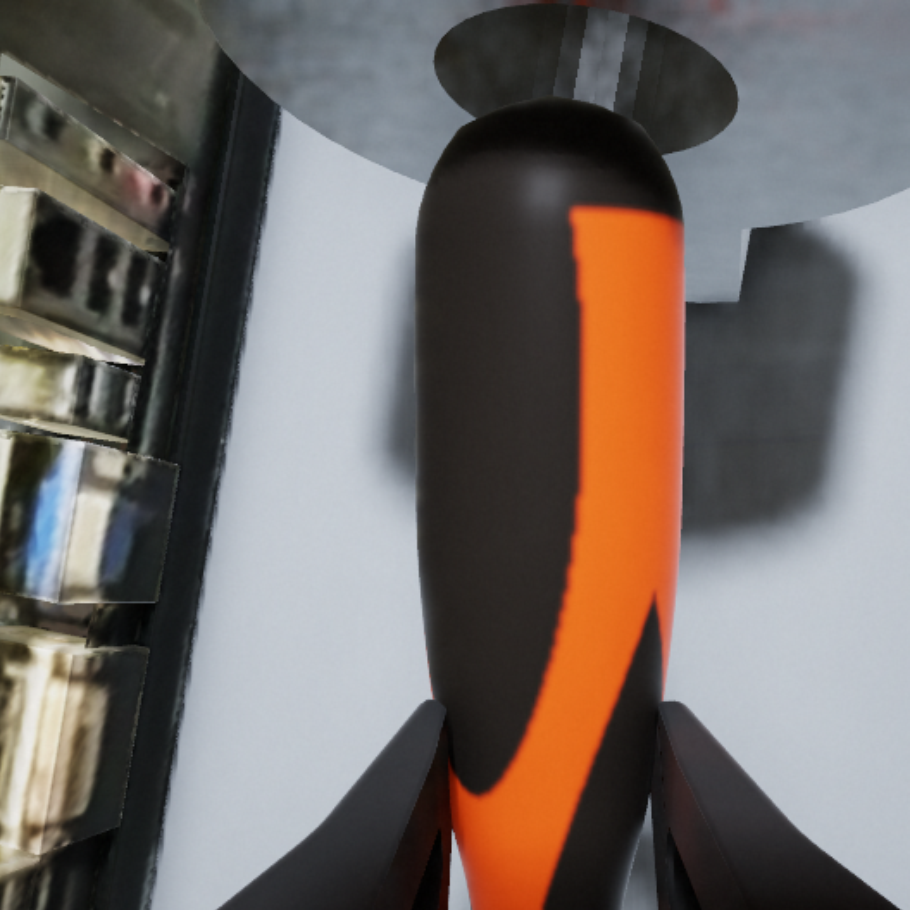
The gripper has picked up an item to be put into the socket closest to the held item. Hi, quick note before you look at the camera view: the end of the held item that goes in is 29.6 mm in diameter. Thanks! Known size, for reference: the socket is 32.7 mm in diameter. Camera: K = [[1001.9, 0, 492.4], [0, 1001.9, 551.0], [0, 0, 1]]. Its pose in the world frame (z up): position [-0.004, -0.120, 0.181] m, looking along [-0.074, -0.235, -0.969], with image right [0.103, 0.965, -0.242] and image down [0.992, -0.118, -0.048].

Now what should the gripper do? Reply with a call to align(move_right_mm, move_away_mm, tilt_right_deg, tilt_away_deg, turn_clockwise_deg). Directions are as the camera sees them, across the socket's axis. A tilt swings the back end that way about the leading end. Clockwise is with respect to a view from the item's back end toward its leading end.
align(3.6, -0.1, -10, -10, 0)
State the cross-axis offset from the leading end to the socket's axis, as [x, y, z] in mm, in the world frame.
[1.0, 3.3, -0.8]
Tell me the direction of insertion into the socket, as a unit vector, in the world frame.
[-0.96, 0.28, 0.00]
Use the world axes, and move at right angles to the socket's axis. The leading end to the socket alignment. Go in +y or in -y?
+y
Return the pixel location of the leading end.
(549, 95)
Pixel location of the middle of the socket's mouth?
(583, 91)
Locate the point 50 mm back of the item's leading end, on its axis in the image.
(548, 553)
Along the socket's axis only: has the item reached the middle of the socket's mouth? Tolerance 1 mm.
yes
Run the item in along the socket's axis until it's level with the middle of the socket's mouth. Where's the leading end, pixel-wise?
(551, 86)
